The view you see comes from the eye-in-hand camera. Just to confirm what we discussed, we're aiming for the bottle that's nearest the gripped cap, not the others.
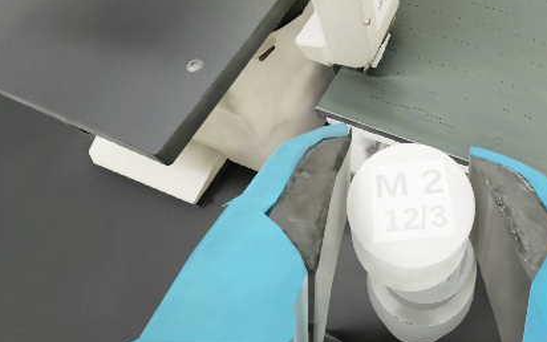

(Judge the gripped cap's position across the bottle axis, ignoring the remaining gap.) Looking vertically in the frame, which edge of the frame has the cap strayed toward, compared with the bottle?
The top edge
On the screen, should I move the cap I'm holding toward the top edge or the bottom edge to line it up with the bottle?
bottom
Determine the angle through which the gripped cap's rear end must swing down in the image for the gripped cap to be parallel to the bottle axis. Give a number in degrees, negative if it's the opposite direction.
+3.4
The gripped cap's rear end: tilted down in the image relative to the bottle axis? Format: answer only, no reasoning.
no
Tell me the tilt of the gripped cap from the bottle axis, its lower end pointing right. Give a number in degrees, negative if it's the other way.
-0.9
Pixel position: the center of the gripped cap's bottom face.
x=409, y=227
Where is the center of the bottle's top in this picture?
x=424, y=248
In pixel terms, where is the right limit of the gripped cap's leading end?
x=467, y=227
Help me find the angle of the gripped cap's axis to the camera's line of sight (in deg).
18.0°
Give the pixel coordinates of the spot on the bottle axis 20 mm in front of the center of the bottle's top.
x=425, y=234
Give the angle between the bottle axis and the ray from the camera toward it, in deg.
12.1°
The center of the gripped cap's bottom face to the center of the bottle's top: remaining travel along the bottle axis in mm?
Can't tell exactly when looking along the axis: about 0 to 6 mm. A side view would help.
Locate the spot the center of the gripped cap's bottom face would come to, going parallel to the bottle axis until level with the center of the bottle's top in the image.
x=409, y=230
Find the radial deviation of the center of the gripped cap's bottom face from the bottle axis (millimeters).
8.0 mm
